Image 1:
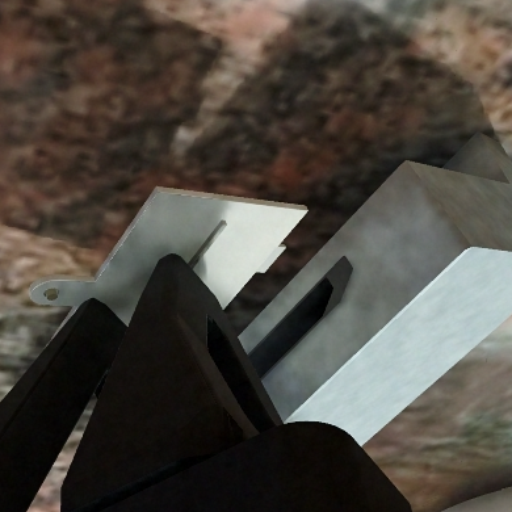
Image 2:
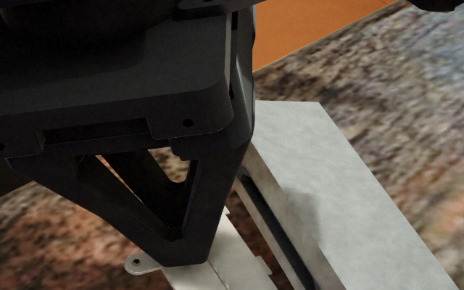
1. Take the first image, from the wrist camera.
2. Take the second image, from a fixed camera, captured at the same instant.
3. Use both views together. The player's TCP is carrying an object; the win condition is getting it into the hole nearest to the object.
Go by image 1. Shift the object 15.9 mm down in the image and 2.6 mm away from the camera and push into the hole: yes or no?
No. Swing the object's tail end 12 degrees towards the camera, pivoting on its leading end. Turn it 4 degrees counterclockwise, as seen from its tail end. Then make that move, and push it straight in.
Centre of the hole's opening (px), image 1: (239, 382)
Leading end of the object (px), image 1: (237, 301)
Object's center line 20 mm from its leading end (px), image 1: (149, 296)
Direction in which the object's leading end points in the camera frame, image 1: [0.84, 0.11, 0.54]
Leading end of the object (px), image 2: (244, 234)
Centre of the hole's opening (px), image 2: (277, 231)
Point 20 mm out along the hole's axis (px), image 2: (221, 233)
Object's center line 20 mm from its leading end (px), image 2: (192, 248)
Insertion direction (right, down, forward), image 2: [0.89, 0.01, 0.46]
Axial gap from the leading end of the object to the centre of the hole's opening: 3.3 mm
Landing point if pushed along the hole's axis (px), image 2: (253, 234)
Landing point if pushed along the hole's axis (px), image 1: (248, 302)
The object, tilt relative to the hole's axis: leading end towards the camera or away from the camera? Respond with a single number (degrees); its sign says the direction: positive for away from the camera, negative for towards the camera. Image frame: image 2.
1
